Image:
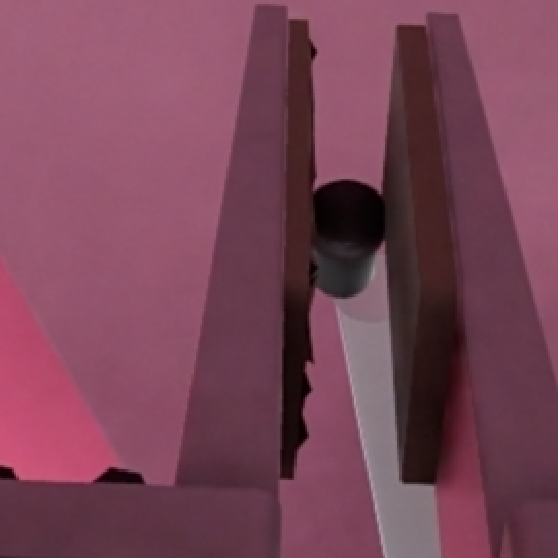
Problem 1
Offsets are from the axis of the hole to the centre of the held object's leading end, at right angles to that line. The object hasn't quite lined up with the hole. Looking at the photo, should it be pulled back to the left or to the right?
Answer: It should be pulled back to the right.

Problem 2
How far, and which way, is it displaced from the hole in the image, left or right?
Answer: 3 mm left

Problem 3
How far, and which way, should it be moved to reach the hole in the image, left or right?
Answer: 3 mm right

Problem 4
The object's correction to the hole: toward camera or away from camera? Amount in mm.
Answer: Toward camera, 1 mm.

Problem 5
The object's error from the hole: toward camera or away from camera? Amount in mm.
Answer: Away from camera, 1 mm.

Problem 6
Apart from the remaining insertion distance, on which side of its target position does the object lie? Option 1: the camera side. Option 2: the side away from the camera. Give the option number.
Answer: 2

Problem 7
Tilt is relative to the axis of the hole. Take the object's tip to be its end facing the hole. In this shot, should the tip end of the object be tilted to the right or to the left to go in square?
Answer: It should be tilted to the right.

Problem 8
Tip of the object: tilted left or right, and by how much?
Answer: Left by 8.4°

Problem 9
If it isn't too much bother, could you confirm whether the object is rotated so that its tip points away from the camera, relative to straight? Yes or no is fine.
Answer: Yes

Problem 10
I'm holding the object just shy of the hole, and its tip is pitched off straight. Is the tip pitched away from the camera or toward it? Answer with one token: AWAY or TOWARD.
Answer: AWAY

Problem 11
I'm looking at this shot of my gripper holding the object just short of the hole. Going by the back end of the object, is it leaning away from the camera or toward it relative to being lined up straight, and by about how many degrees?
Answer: Toward the camera, 13.4°
